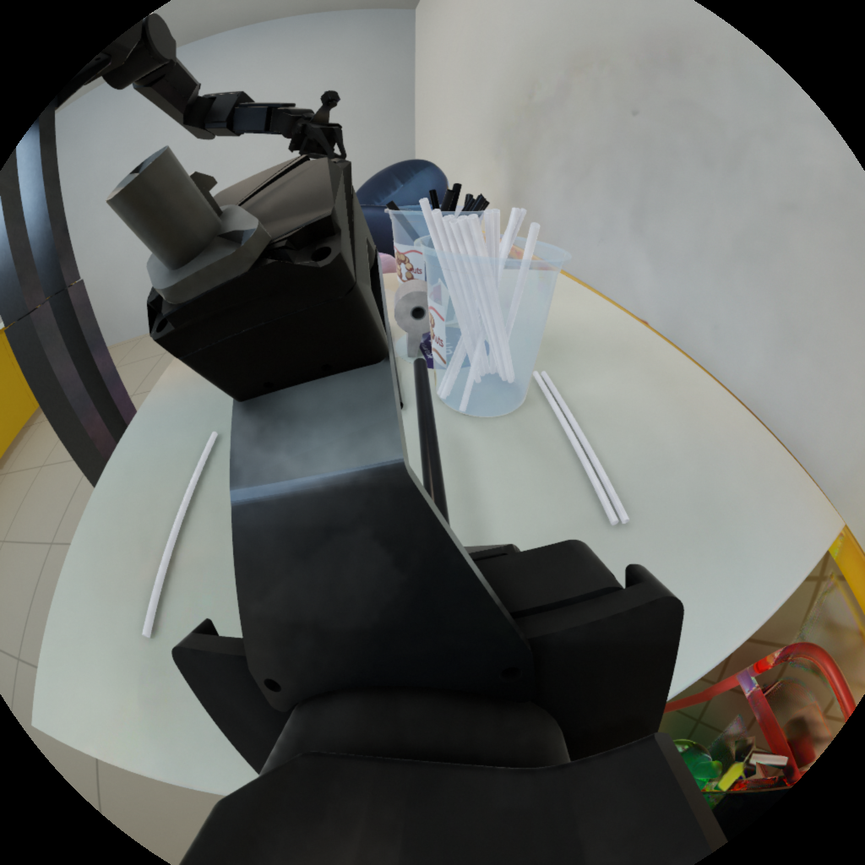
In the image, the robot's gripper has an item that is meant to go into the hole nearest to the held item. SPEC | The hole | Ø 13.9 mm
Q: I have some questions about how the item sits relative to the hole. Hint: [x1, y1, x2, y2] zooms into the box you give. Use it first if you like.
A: [360, 300, 470, 410]
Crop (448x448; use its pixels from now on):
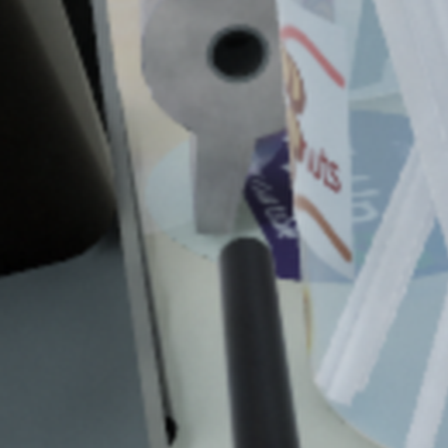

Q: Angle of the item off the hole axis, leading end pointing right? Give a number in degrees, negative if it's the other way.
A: 1

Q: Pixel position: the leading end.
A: [245, 261]

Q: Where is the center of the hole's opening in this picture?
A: [238, 54]

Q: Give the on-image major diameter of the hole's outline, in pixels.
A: 52 px

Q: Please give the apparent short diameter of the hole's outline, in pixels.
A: 47 px

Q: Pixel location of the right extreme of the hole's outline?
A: [264, 50]

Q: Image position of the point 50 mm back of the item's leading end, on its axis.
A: [261, 403]

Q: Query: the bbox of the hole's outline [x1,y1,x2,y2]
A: [212, 30, 264, 78]

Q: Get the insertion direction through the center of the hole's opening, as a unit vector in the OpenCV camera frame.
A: [-0.10, -0.65, 0.75]

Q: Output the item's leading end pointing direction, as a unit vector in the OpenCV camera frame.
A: [-0.08, -0.65, 0.75]

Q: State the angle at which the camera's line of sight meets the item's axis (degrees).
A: 30°

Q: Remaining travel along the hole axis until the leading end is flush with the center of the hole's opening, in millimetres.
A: Can't tell exactly at this size: probably 85 to 125 mm. A closer look would help.

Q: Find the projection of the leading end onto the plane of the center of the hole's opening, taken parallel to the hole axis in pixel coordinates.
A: [216, 57]

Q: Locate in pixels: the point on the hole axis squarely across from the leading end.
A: [274, 257]

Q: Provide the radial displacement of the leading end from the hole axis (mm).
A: 6 mm
